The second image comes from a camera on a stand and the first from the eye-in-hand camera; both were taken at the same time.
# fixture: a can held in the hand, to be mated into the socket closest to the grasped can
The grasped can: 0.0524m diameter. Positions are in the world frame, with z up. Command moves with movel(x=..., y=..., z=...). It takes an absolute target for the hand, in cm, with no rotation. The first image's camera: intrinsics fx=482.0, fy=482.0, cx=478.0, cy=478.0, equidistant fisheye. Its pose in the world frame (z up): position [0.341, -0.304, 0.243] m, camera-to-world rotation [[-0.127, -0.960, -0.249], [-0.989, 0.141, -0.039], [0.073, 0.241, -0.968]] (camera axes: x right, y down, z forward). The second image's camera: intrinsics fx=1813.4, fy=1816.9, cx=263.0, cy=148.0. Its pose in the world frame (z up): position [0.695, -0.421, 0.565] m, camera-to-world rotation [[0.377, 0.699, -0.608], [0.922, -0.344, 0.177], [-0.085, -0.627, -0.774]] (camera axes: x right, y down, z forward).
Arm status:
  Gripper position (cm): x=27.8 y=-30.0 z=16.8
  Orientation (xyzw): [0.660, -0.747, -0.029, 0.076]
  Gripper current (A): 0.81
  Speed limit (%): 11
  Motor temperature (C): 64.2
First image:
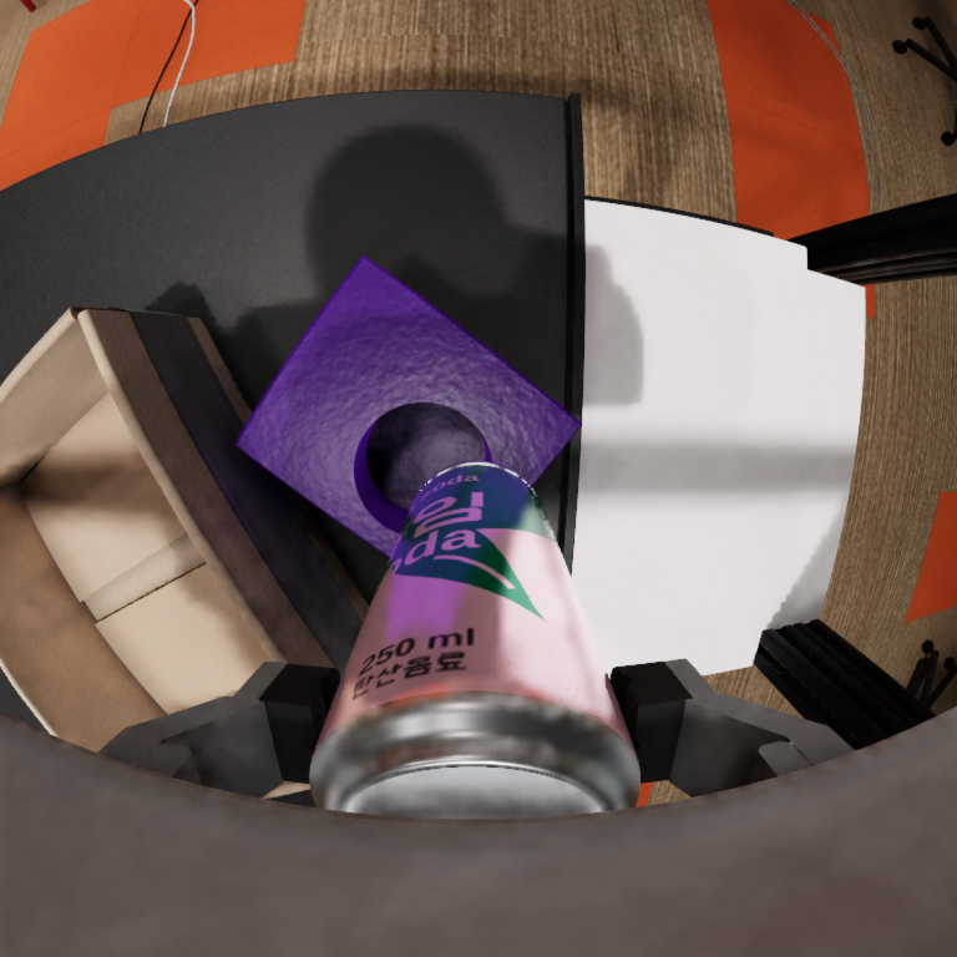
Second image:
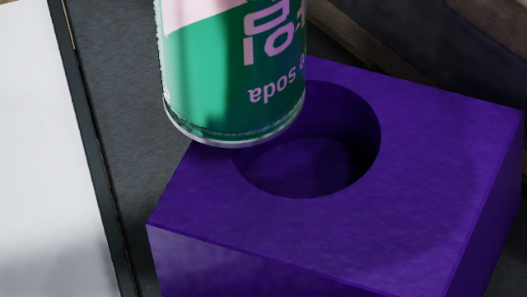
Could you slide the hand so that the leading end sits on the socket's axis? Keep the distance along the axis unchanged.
movel(x=29.9, y=-28.2, z=16.8)

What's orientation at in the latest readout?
[0.660, -0.747, -0.029, 0.076]
